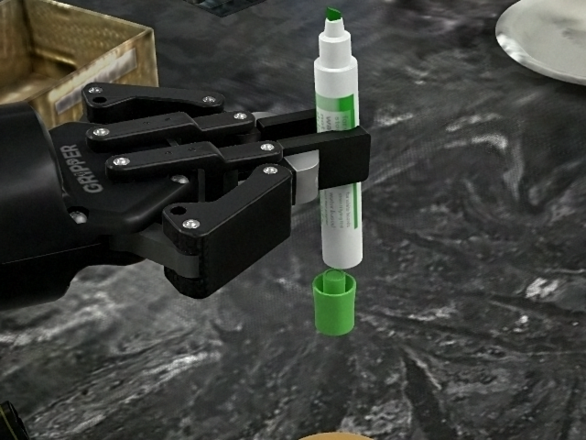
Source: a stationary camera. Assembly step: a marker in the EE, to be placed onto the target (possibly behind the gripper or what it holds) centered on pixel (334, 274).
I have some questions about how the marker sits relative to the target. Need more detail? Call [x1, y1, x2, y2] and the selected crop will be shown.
[310, 200, 420, 310]
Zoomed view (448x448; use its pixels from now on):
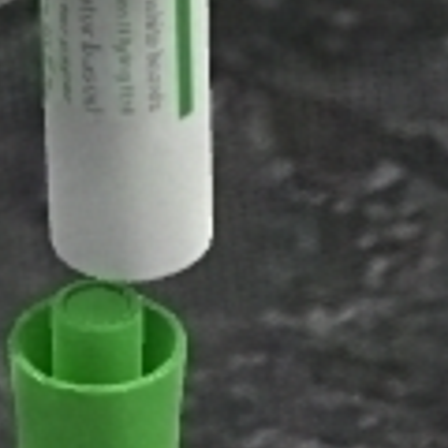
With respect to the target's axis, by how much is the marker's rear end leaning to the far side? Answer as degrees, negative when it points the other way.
+0.4
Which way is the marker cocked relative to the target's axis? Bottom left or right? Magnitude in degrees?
right, 1.1 degrees
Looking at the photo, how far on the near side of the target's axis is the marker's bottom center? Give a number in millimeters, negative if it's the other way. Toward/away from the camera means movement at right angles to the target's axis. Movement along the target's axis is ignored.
-2.4
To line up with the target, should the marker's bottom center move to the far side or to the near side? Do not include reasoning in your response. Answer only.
near side
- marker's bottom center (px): x=131, y=239
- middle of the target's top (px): x=96, y=302
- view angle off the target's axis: 54.6 degrees
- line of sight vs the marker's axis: 55.7 degrees
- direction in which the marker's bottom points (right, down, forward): [0.05, 0.84, 0.54]
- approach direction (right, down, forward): [0.03, 0.84, 0.54]
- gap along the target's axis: 6.3 mm
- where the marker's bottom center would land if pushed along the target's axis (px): x=132, y=288
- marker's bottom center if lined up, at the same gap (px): x=96, y=252
